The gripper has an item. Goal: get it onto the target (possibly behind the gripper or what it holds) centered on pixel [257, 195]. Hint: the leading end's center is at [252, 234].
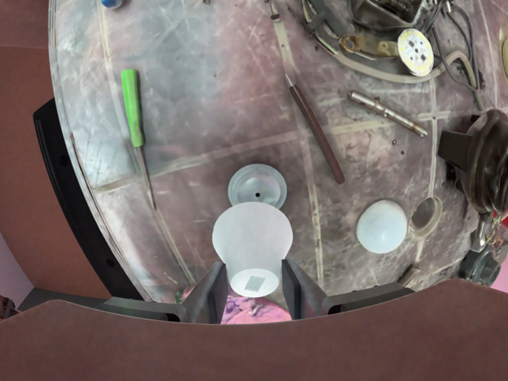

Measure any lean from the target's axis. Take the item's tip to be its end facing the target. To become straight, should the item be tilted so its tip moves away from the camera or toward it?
It should be tilted so its tip moves away from the camera.
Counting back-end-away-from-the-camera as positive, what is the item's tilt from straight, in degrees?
5 degrees
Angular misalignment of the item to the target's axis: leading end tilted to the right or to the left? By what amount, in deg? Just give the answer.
1° left
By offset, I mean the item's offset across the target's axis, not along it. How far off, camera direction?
18.0 mm too far from the camera.
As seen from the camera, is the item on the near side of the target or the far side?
far
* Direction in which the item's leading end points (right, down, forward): [-0.04, -0.46, 0.89]
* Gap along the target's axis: 30.9 mm
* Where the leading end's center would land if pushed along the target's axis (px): [252, 214]
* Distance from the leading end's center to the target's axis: 18.8 mm
